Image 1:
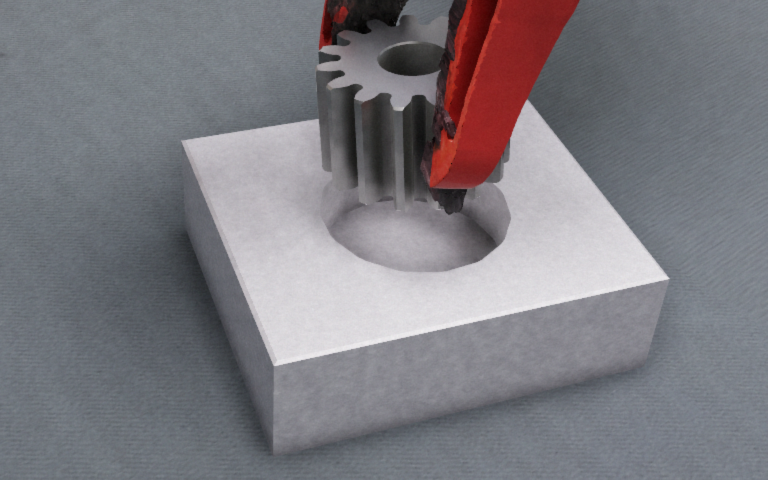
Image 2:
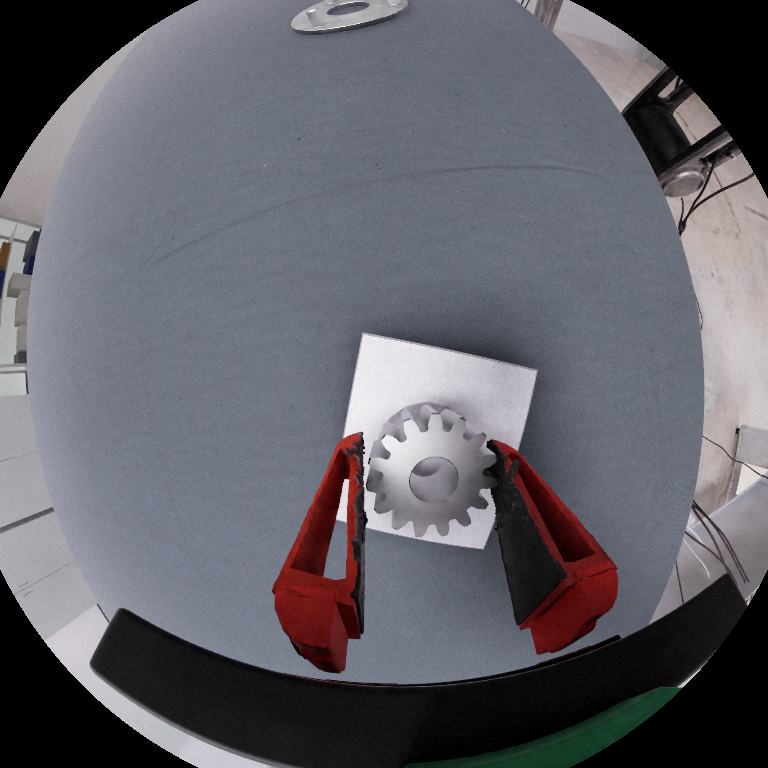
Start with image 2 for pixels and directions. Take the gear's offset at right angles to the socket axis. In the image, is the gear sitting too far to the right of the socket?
No
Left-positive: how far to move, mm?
-0.9 mm
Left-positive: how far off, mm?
0.9 mm
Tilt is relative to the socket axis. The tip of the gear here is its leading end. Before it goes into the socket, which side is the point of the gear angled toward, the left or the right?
It's angled toward the left.
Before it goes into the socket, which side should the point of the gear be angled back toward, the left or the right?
It should be angled back toward the right.
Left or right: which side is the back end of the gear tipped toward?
Right
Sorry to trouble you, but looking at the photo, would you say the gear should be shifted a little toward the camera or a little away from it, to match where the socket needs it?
away
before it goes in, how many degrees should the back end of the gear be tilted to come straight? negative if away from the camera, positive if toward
-2.2°
